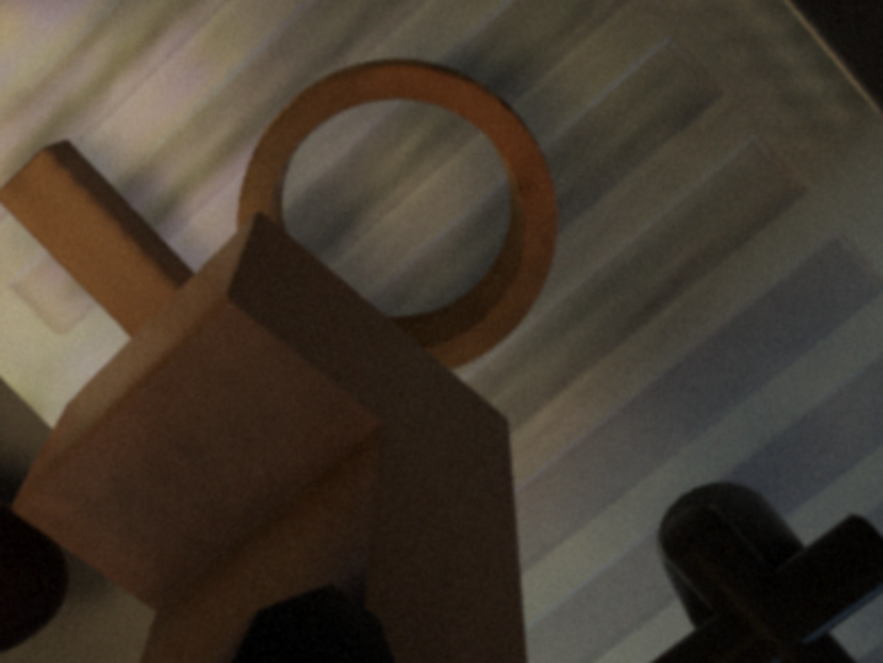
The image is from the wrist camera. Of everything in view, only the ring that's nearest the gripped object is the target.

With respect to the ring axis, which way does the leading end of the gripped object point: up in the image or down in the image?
up
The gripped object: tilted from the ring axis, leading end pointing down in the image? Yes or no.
no
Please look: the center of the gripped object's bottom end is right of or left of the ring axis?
left
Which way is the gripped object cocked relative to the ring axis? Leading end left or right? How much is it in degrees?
right, 3 degrees
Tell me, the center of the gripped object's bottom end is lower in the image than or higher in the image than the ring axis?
lower
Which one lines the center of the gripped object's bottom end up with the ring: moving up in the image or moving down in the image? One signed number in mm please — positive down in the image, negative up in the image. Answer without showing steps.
-9.5
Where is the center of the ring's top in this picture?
(396, 227)
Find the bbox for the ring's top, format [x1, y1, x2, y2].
[235, 63, 559, 379]
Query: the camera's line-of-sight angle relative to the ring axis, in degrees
11 degrees
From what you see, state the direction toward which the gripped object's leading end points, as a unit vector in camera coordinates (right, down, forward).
[0.10, -0.45, 0.89]
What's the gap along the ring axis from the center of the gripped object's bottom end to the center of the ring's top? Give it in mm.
Unclear when looking along the axis: about 27 to 41 mm. A look from the side would help.
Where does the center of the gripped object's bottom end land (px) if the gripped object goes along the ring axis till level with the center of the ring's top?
(313, 300)
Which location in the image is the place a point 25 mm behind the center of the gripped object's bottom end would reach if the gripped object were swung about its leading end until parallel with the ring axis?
(248, 543)
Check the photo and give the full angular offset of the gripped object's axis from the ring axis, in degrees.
15 degrees
